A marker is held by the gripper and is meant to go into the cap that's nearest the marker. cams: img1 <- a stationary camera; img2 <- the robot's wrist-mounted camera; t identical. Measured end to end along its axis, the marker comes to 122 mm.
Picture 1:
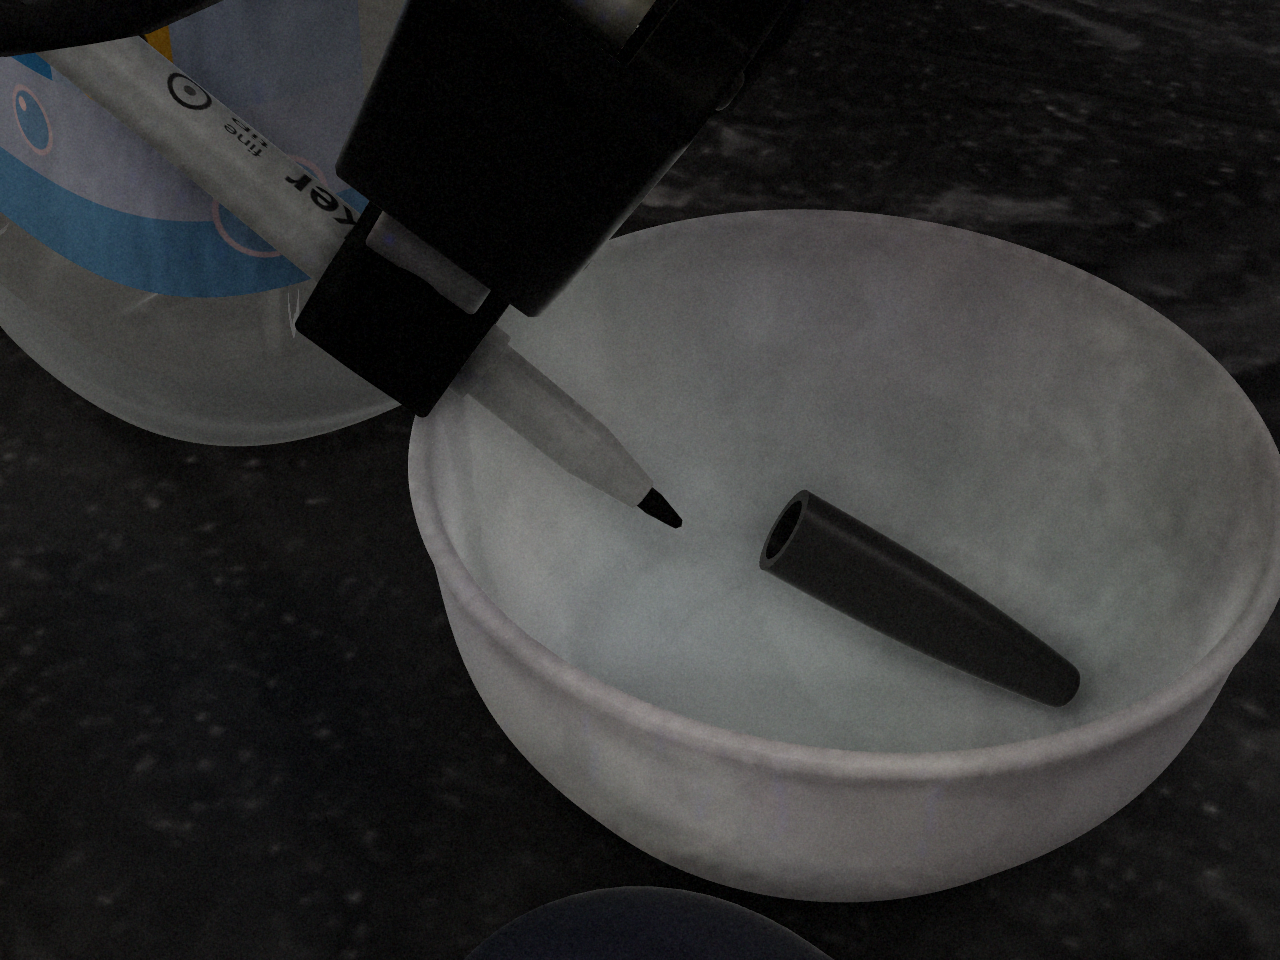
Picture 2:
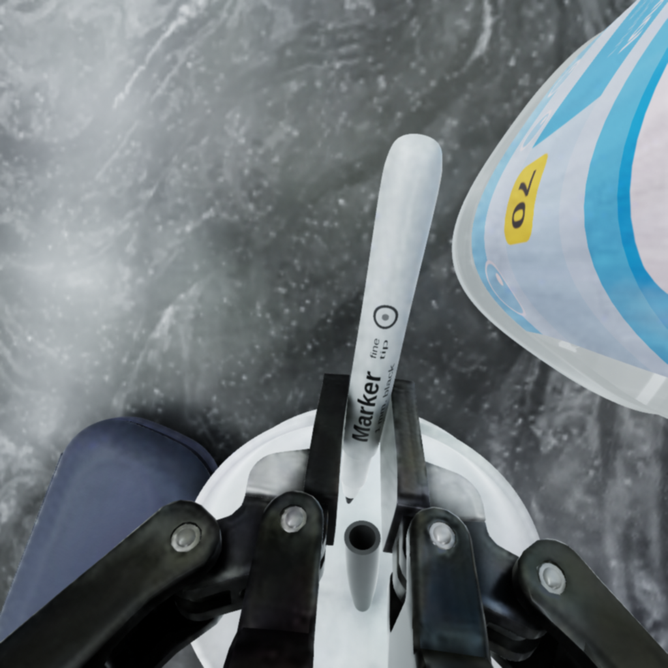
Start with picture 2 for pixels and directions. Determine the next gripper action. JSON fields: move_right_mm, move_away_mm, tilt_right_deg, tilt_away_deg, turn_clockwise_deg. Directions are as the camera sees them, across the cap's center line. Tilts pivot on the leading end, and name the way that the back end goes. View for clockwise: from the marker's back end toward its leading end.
{"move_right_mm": 4.6, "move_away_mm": -4.8, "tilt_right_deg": -6, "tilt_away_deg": 7, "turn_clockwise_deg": 0}
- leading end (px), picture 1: (681, 526)
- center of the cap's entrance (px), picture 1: (783, 529)
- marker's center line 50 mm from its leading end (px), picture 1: (398, 297)
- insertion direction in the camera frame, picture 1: [0.86, 0.48, 0.18]
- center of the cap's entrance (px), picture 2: (362, 537)
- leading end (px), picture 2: (348, 502)
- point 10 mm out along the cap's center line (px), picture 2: (362, 520)
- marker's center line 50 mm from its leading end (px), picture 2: (366, 411)
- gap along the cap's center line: 13.3 mm
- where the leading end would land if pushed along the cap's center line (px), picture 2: (349, 524)
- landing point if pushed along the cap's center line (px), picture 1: (762, 571)
